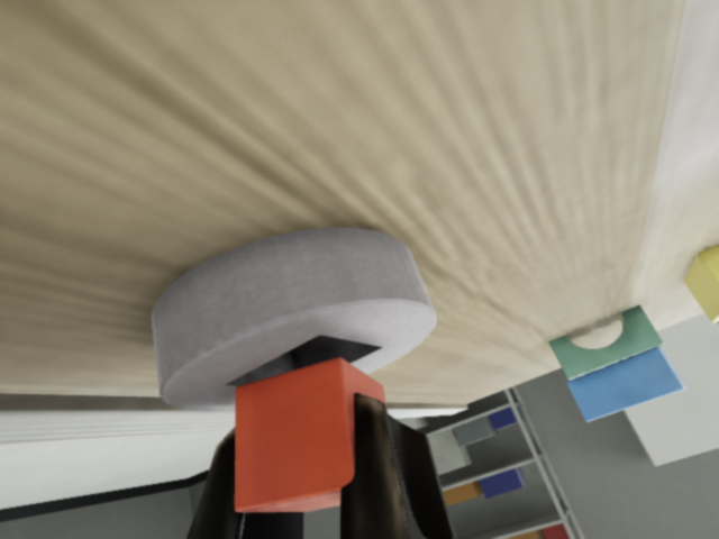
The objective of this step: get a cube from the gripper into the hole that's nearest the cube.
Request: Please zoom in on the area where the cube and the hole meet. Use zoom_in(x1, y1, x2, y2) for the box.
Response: zoom_in(170, 279, 430, 539)
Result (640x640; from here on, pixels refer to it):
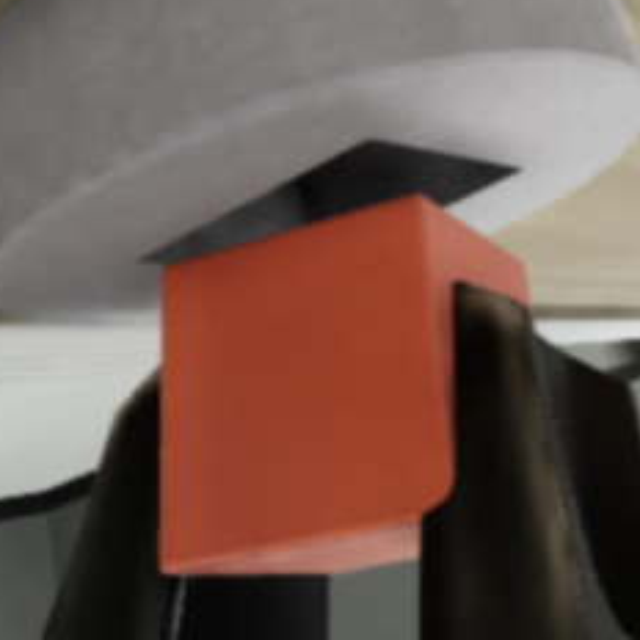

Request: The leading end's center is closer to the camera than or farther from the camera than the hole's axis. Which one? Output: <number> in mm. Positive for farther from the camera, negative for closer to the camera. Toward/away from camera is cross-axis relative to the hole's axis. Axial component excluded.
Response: 1.7

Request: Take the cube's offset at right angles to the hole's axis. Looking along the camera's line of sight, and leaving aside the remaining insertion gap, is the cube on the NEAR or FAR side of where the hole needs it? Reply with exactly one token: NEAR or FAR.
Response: FAR

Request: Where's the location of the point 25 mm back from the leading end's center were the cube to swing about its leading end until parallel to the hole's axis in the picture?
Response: (417, 507)

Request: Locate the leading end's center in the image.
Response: (353, 262)

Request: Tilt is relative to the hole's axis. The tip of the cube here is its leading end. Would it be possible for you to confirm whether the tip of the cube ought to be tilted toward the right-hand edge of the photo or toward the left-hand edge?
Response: It ought to be tilted toward the left-hand edge.

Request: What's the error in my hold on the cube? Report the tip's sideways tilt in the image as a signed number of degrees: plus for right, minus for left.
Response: 9.5°

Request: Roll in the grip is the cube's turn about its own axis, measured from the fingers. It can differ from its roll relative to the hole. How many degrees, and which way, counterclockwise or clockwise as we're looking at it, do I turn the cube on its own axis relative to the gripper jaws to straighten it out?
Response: 5.7 degrees counterclockwise

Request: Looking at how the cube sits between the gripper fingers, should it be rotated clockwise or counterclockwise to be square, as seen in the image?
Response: Counterclockwise

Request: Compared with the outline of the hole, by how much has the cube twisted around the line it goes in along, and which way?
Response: Clockwise, 10.4°.

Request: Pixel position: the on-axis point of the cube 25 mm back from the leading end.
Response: (375, 516)

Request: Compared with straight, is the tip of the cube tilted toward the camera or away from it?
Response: The tip is tilted 5.3° away from the camera.

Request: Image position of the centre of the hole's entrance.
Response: (340, 213)

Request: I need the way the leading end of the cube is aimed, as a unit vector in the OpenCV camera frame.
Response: [-0.13, -0.84, 0.52]

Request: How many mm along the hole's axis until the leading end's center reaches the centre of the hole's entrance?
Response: 5.2 mm

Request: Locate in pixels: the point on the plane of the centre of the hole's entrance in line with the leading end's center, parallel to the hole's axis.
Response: (341, 217)

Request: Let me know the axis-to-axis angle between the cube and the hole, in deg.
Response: 10.8°
